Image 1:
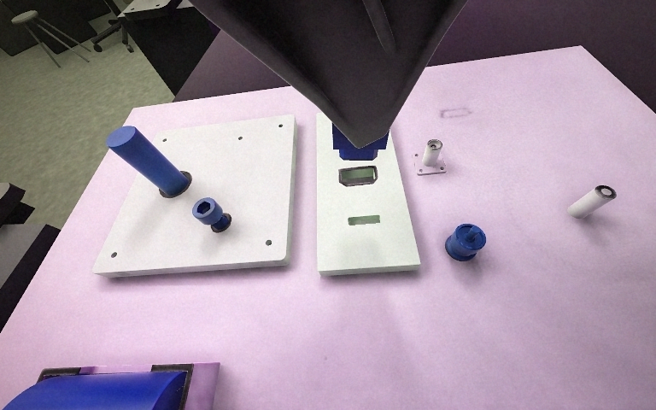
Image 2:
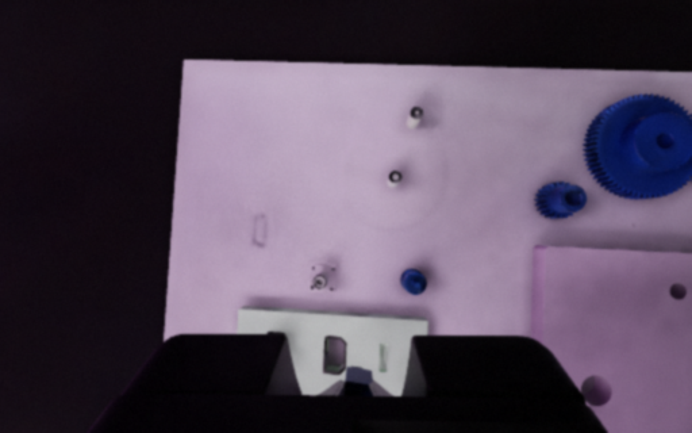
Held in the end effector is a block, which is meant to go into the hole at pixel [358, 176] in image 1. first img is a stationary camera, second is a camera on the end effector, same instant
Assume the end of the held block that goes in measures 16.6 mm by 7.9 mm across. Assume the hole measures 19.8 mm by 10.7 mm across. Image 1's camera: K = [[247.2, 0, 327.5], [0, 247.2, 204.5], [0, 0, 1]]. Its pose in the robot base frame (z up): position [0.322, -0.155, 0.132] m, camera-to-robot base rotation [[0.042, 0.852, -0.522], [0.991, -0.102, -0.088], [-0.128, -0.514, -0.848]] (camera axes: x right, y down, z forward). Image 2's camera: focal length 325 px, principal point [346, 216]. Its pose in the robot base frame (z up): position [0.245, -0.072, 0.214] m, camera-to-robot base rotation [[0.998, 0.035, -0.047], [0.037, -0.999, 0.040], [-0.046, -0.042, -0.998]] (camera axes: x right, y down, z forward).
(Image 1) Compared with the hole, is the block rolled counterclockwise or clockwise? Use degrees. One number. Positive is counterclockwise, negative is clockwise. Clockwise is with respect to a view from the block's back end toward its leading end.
-5

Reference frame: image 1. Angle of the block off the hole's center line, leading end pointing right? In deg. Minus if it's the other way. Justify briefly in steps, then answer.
Leading end at [358, 153]
10 mm back along its center line: [359, 136]
If it were straight, that would be at [357, 136]
The difference has a component of 1.8 px right
At about 2.46 px/mm, that's 1.8 / 2.46 = 0.7 mm
Its back end leans asin(0.7 / 10) = 4° that way, so its leading end points left
=> -4

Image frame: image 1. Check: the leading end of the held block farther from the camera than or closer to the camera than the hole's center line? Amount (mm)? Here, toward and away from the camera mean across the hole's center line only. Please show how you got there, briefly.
Image 1: leading end at [358, 153], hole at [358, 176]
Image 2: leading end at [356, 384], hole at [335, 355]
Let g be the gap along the axis, d the offset away from image 1's camera, and s the offset to the right in image 1
s ≈ 0.4 mm
In image 1 it looks 9.9 mm out along the axis: 0.61 g + 0.79 d = 9.9
In image 2 it looks 13.5 mm across the axis (right is positive): -1.0 d - 0.09 s = 13.5
Solving: g = 33.8 mm, d = -13.5 mm
=> closer, 13.5 mm
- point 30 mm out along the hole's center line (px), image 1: [356, 138]
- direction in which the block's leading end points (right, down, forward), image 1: [0.06, 0.52, 0.85]
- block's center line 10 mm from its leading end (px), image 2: [356, 392]
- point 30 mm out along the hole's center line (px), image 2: [330, 377]
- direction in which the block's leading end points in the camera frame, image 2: [0.04, 0.11, 0.99]
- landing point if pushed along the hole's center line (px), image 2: [357, 357]
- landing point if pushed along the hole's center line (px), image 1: [359, 195]
